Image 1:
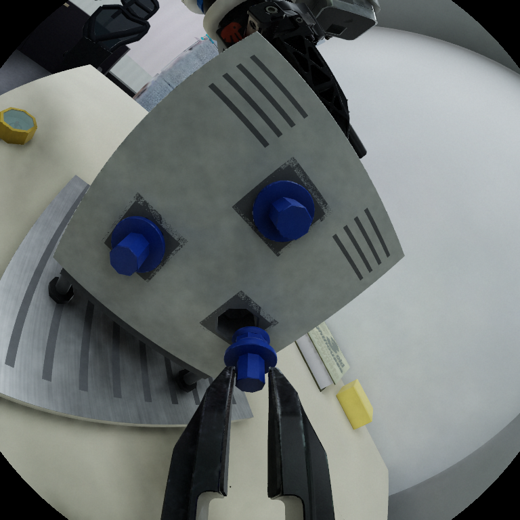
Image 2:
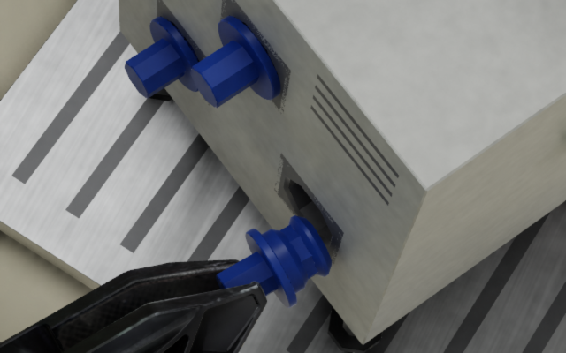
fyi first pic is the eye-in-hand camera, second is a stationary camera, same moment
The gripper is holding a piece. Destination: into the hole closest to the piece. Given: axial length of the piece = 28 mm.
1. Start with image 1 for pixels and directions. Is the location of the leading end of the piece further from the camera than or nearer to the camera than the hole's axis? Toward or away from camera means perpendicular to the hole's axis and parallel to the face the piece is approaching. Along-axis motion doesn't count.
further
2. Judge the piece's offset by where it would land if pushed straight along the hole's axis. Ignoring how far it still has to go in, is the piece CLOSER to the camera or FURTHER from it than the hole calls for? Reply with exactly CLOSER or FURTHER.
FURTHER
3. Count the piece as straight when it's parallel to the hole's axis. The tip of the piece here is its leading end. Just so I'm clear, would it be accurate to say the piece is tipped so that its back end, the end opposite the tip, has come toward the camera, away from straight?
Yes
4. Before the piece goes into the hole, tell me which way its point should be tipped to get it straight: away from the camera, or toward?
Toward
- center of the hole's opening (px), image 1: (236, 324)
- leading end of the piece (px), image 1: (251, 337)
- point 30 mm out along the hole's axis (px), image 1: (241, 377)
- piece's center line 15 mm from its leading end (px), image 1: (250, 361)
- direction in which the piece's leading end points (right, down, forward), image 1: [-0.02, -0.41, 0.91]
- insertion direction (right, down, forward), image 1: [-0.13, -0.44, 0.89]
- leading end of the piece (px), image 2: (317, 241)
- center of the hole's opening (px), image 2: (308, 211)
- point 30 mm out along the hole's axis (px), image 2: (216, 273)
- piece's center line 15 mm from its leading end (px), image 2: (268, 269)
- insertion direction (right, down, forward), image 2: [0.80, -0.54, 0.26]
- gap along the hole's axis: 3.3 mm
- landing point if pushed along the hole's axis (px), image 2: (327, 234)
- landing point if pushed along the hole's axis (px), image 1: (250, 332)
